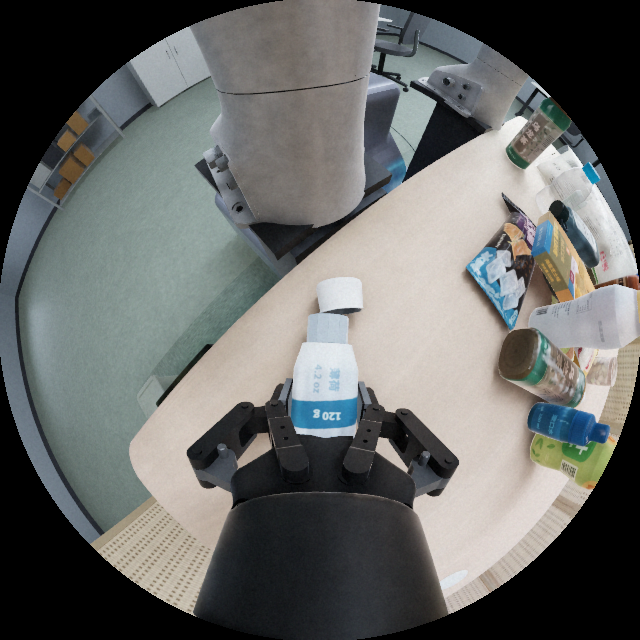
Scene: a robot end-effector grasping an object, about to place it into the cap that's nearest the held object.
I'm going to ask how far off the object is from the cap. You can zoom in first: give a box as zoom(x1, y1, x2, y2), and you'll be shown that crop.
zoom(220, 270, 420, 470)
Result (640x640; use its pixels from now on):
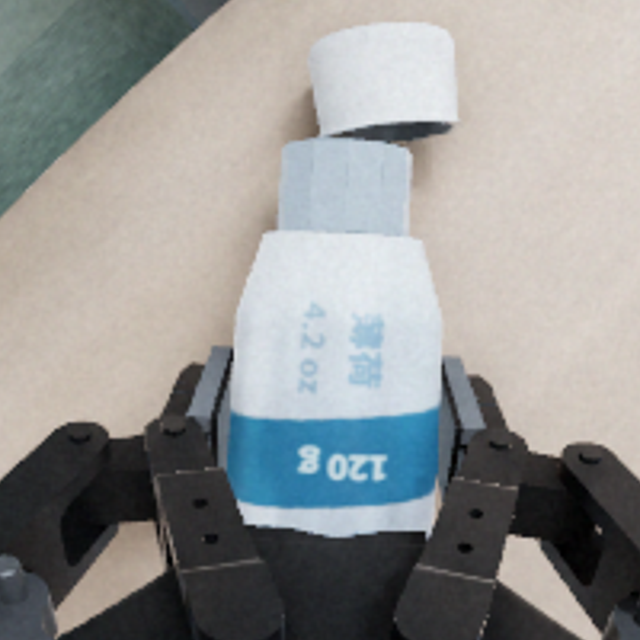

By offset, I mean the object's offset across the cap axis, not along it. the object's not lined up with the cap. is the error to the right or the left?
to the left

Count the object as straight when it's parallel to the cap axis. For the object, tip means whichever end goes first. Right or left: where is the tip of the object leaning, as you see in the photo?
right

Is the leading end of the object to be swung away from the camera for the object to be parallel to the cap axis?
No

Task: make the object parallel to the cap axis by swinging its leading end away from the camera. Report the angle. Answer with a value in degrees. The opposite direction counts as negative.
-4

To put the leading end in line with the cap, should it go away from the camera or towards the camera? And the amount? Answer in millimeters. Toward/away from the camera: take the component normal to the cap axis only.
Unclear from this view: probably between 2 mm away and 26 mm away. I'd look again from closer, or from another side.
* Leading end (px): (346, 150)
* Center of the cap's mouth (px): (389, 134)
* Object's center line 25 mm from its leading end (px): (342, 250)
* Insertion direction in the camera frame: [-0.09, -0.99, 0.12]
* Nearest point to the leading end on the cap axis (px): (391, 151)
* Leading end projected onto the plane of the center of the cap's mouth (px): (345, 133)
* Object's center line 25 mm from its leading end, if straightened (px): (356, 250)
